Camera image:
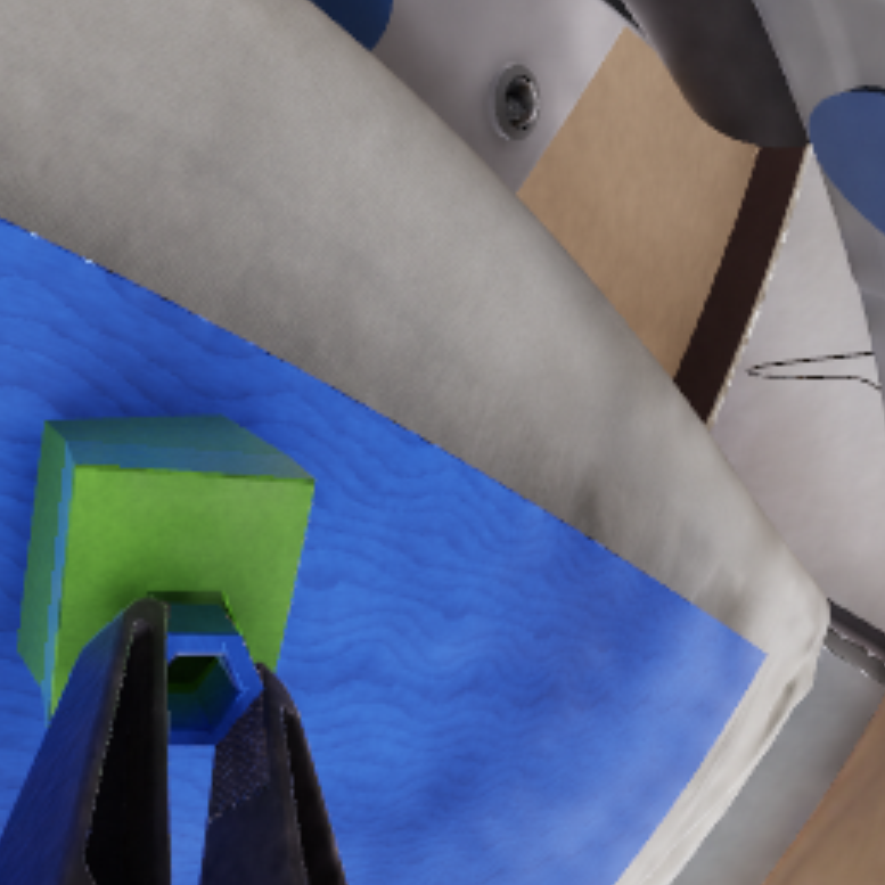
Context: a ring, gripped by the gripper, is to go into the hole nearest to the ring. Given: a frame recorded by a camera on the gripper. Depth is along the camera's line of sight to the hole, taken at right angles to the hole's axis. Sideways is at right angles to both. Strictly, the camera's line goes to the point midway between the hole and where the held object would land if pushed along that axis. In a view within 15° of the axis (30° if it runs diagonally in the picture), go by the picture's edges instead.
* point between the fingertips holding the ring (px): (195, 658)
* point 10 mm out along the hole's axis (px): (192, 681)
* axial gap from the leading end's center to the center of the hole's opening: 0.002 m
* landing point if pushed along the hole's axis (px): (174, 651)

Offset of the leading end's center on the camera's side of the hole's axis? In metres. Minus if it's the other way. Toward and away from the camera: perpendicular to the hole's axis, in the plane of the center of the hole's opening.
0.000
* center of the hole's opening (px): (178, 650)

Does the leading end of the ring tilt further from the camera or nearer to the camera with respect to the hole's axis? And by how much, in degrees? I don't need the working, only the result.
further, 3.5°
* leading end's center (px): (177, 658)
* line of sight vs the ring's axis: 30.1°
